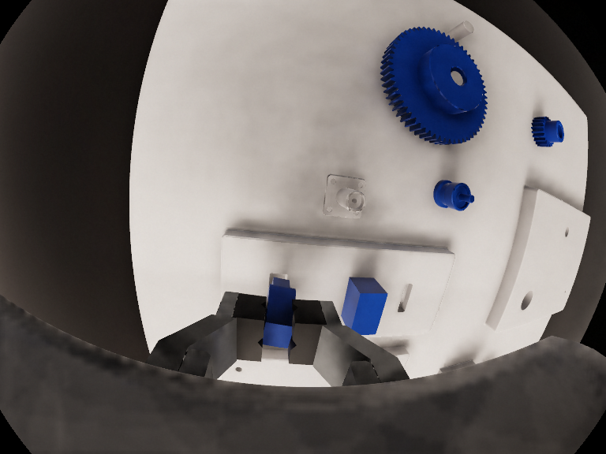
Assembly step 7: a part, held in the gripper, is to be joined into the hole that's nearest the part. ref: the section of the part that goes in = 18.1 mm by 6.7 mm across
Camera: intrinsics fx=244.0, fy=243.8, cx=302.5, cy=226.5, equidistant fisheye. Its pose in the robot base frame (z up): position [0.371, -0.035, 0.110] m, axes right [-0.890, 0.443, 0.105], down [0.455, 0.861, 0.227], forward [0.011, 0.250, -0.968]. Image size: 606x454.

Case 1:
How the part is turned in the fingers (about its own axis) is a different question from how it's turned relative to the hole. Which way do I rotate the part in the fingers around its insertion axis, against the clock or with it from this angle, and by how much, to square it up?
Against the clock, 6°
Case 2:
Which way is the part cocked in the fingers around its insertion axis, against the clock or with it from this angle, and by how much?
With the clock, 6°
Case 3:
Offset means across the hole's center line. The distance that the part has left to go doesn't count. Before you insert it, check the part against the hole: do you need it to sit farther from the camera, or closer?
Farther
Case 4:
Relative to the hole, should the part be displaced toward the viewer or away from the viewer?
Away from the viewer
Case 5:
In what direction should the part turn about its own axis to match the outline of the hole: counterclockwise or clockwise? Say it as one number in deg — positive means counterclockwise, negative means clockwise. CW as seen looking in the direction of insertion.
7
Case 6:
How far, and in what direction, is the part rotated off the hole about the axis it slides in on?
7 degrees clockwise
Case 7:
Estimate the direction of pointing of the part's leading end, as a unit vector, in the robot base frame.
[-0.01, 0.00, -1.00]
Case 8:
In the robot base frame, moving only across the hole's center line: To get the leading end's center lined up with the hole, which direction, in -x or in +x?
+x
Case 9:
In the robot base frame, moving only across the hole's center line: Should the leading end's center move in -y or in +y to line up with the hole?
+y
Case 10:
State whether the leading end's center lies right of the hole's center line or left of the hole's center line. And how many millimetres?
0.0 mm
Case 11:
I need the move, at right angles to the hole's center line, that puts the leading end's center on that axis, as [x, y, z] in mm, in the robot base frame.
[0.7, 1.4, 0.0]
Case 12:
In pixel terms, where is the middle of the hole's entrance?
[276, 293]
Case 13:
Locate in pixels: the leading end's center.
[276, 297]
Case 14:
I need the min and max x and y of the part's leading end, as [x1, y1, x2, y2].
[265, 276, 289, 316]
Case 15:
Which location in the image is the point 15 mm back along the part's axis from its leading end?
[276, 317]
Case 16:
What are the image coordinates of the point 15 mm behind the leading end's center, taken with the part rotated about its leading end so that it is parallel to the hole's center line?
[277, 317]
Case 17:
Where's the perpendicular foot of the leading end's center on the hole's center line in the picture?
[276, 300]
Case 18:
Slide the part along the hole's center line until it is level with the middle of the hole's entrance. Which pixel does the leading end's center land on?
[276, 290]
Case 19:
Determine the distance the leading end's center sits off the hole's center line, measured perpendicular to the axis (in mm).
1.6
